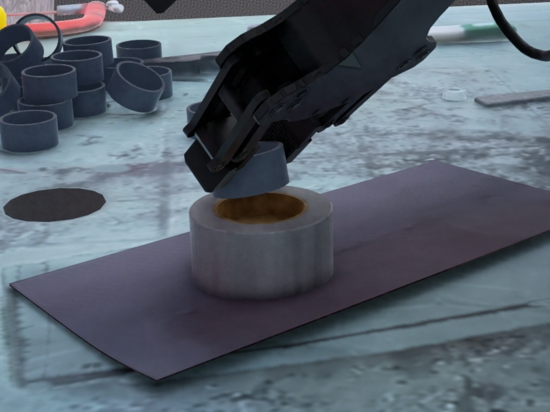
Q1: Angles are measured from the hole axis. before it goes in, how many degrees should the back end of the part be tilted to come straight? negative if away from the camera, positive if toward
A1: +7°
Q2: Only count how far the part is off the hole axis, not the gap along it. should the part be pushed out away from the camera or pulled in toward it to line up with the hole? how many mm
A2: pulled in toward the camera, 8.0 mm
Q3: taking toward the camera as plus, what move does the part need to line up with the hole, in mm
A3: +8.0 mm
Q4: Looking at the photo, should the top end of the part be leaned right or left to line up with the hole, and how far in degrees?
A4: Right, 8°
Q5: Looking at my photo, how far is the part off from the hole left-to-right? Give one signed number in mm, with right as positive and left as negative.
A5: -3.3 mm
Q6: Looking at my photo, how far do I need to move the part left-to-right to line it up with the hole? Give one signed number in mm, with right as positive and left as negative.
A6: +3.3 mm
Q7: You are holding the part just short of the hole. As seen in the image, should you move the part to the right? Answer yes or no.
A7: Yes
